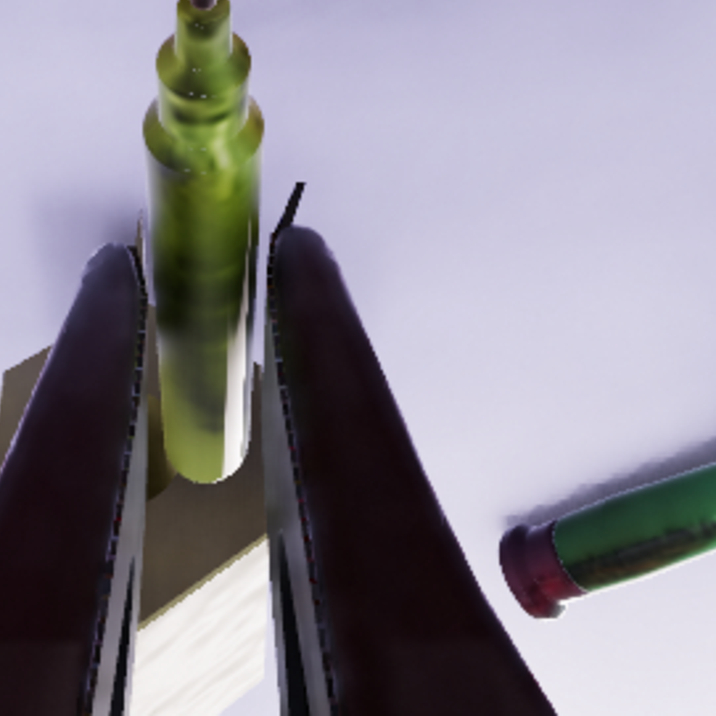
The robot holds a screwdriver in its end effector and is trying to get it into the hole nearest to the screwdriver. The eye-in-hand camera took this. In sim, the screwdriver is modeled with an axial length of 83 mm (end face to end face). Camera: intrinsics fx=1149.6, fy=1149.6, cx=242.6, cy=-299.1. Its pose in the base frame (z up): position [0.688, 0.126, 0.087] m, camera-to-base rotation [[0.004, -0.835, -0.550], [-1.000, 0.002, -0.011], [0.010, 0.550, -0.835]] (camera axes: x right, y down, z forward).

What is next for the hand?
Move the screwdriver 7.9 mm left and 8.8 mm farther from the camera. Then push it straight in.
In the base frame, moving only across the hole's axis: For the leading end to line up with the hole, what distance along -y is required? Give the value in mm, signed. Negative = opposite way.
-8.9
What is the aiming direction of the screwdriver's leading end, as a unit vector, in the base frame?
[-1.00, 0.01, 0.00]
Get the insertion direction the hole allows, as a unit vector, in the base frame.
[-1.00, 0.00, 0.00]
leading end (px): (206, 439)
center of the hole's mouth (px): (128, 448)
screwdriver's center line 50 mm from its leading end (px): (203, 98)
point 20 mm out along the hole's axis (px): (118, 352)
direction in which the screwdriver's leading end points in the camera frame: [-0.01, 0.84, 0.55]
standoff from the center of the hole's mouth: 19.3 mm
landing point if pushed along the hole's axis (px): (209, 528)
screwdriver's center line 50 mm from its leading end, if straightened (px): (197, 99)
